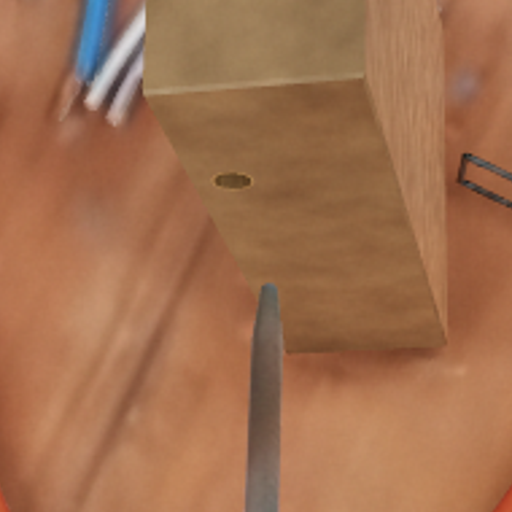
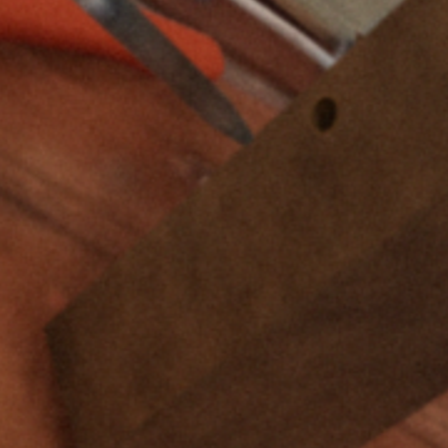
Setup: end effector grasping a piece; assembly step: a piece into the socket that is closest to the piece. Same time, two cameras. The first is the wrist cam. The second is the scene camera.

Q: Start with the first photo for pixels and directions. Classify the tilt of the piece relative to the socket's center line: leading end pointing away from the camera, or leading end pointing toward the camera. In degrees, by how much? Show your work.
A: If it were straight, the piece would be seen about 68° from end-on
It's seen about 45° from end-on
Its tail end leans 68 - 45 = 23° toward the camera, so its leading end points away from the camera
=> away, 23 degrees

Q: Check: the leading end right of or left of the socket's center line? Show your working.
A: Leading end at (269, 289), socket at (232, 181)
Gap along the axis ≈ 14.8 mm
Pushed straight in, it lands at (270, 191)
Its miss has a component of 38.3 px right
Scale that way ≈ 7.14 px/mm
Offset = 38.3 / 7.14 = 5.4 mm
=> right

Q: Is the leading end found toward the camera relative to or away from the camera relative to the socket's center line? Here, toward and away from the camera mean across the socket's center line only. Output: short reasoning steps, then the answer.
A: The first photo: leading end at (269, 289), socket at (232, 181)
The second photo: leading end at (245, 137), socket at (324, 114)
Let g be the gap along the axis, d the offset away from the first photo's camera, and s the offset to the right in the first photo
s ≈ 5.4 mm
In the first photo it looks 14.7 mm out along the axis: 0.91 g + 0.42 d = 14.7
In the second photo it looks 6.1 mm across the axis (down is positive): 0.6 d + 0.8 s = 6.1
Solving: g = 14.8 mm, d = 3.0 mm
=> away
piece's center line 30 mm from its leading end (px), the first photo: (265, 454)
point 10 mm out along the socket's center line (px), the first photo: (231, 247)
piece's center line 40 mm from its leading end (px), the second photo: (115, 15)
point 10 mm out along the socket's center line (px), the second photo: (277, 100)
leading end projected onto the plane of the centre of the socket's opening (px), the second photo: (315, 155)
